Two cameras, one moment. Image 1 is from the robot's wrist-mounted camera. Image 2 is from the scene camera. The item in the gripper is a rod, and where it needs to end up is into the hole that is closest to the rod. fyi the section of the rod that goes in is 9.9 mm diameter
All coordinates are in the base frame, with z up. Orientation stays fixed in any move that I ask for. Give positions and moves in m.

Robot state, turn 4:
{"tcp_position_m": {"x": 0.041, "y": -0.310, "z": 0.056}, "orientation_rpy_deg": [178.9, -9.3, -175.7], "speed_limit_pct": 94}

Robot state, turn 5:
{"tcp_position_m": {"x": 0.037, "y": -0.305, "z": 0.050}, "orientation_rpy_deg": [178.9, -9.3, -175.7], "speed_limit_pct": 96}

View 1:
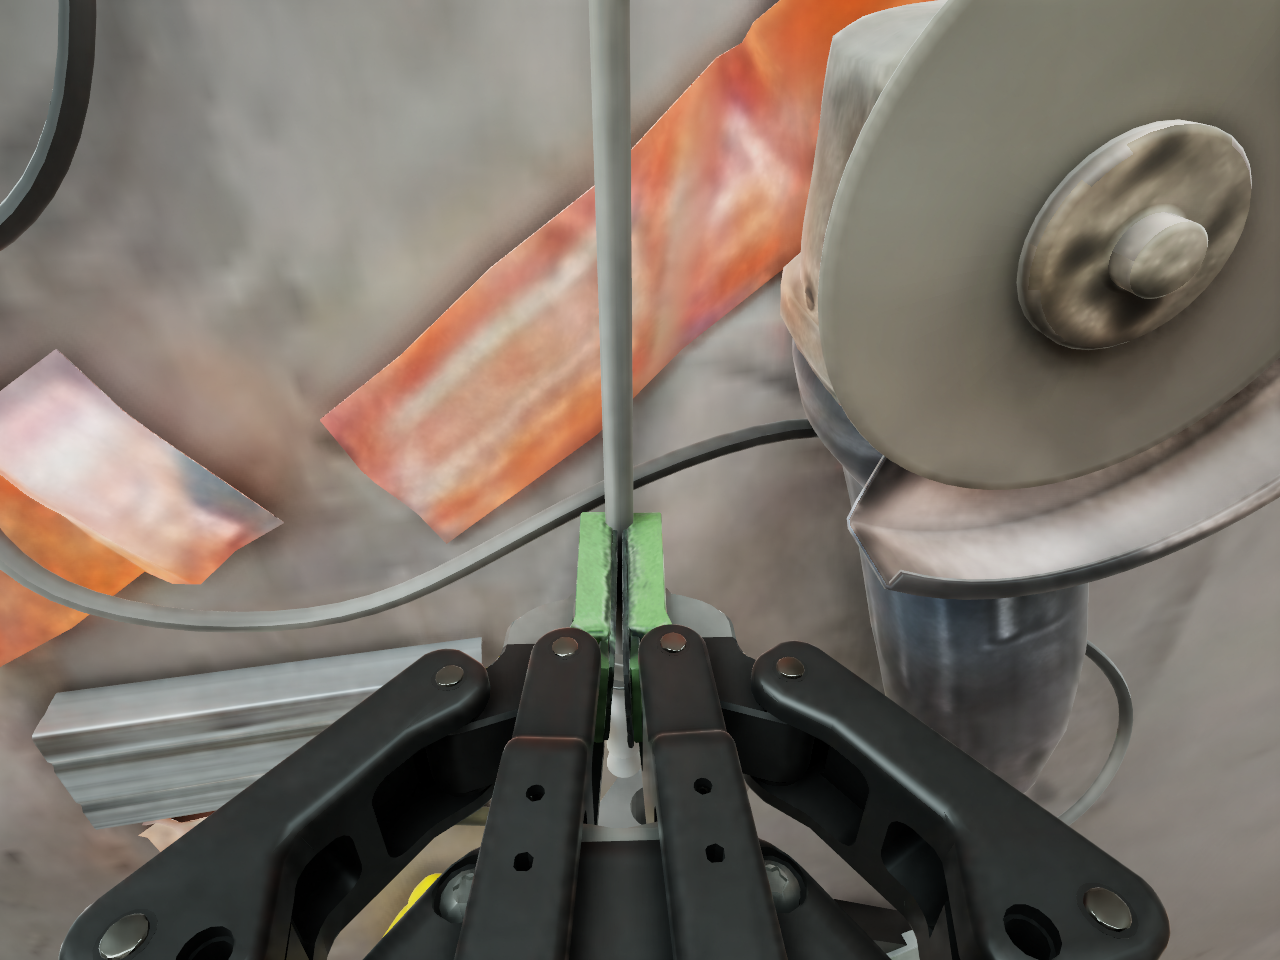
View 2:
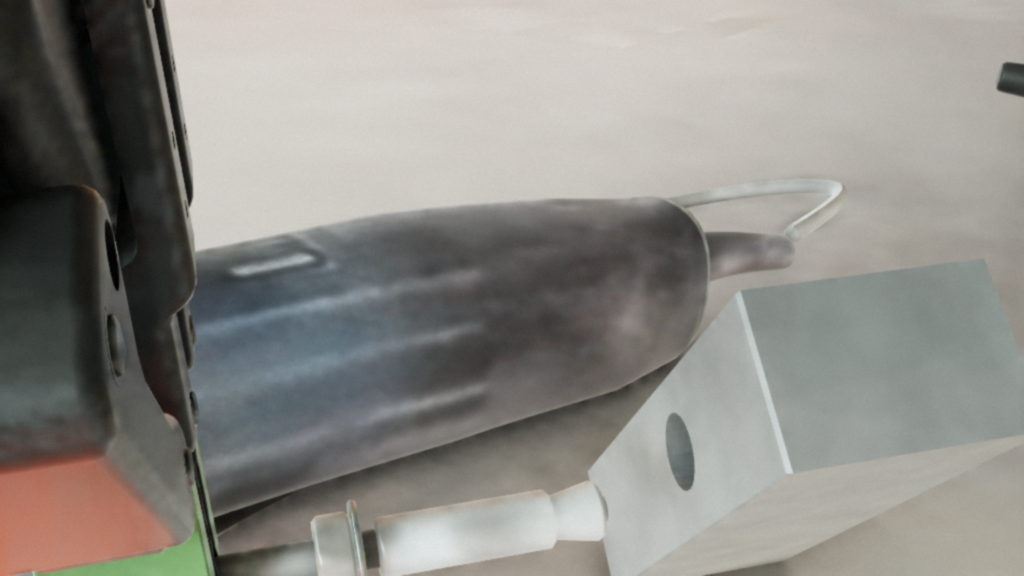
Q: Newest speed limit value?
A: 96%
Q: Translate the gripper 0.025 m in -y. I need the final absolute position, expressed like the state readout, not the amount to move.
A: {"x": 0.037, "y": -0.330, "z": 0.050}
